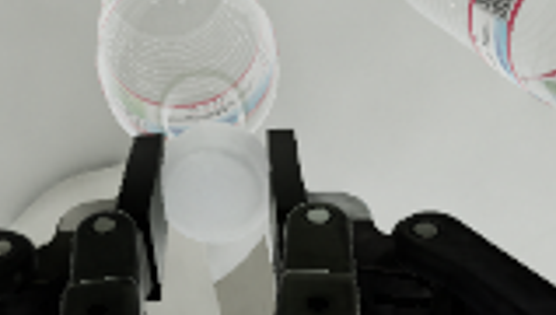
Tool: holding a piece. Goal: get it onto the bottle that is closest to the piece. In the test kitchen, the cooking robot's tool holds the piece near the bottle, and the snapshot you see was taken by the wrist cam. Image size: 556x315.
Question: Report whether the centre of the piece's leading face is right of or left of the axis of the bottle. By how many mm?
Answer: 1 mm left

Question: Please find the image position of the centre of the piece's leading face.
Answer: [216, 172]

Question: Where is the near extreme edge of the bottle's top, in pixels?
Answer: [196, 91]

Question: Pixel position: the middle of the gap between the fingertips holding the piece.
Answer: [216, 166]

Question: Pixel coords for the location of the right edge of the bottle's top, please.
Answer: [244, 117]

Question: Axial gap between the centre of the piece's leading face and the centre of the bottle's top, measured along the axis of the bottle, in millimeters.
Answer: 27 mm

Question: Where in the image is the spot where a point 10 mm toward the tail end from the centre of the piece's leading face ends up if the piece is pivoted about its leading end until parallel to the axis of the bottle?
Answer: [221, 192]

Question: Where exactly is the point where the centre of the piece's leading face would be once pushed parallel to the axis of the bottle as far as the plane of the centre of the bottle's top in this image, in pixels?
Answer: [204, 127]
